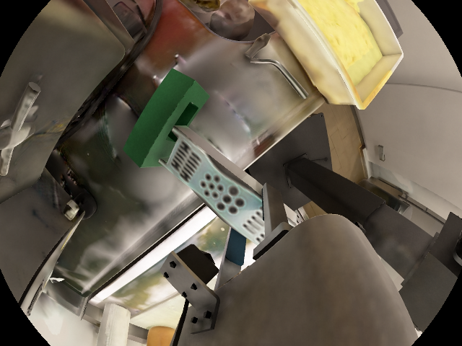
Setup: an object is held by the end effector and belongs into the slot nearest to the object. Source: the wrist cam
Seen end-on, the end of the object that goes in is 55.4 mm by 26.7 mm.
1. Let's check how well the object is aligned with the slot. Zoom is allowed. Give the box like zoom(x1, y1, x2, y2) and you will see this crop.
zoom(80, 50, 280, 250)
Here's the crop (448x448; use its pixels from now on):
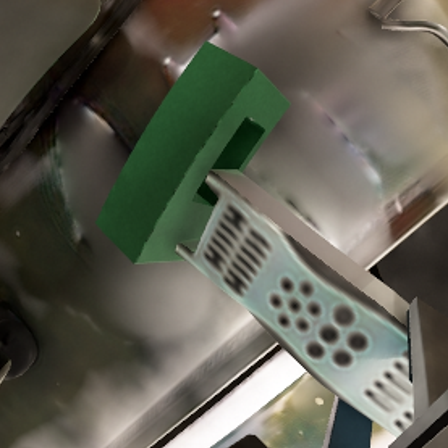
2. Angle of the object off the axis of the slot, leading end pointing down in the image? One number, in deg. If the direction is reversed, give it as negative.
-1
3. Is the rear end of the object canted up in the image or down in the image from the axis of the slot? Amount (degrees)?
down, 1°
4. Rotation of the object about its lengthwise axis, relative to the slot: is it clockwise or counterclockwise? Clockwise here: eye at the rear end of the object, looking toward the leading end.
counterclockwise
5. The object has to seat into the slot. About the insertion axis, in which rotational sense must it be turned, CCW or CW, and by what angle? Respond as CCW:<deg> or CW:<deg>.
CW:15
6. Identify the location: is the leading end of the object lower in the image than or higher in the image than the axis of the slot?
lower
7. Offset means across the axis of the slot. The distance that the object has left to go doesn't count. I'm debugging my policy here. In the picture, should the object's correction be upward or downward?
Upward
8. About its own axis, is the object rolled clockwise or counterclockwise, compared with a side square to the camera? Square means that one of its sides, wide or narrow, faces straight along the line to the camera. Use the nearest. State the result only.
counterclockwise
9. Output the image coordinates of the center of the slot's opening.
(229, 163)
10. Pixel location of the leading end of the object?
(203, 210)
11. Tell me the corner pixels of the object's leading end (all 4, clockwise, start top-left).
(209, 169), (238, 168), (200, 244), (172, 253)
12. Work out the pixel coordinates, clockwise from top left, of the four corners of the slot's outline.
(247, 114), (266, 129), (214, 206), (189, 202)
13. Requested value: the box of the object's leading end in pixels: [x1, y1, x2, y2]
[172, 168, 238, 253]
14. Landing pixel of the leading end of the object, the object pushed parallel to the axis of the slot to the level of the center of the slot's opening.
(197, 205)
